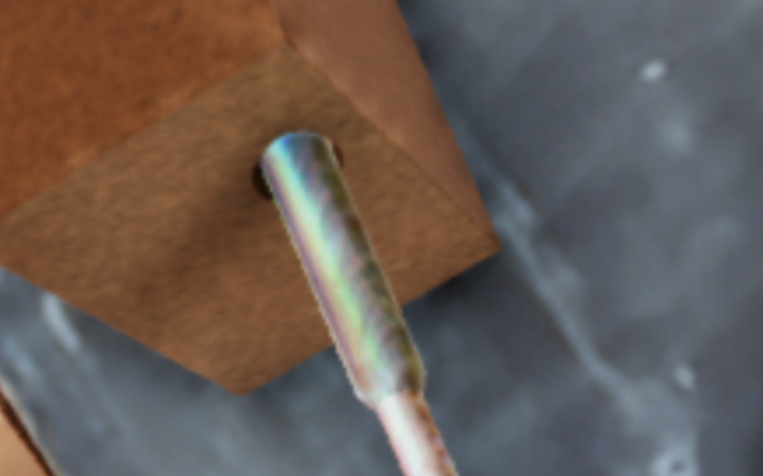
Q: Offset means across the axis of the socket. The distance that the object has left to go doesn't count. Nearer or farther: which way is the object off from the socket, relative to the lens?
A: Nearer

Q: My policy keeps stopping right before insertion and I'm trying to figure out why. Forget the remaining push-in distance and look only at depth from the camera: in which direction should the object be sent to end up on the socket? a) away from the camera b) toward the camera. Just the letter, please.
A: a

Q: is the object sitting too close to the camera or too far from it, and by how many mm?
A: too close to the camera, 7 mm
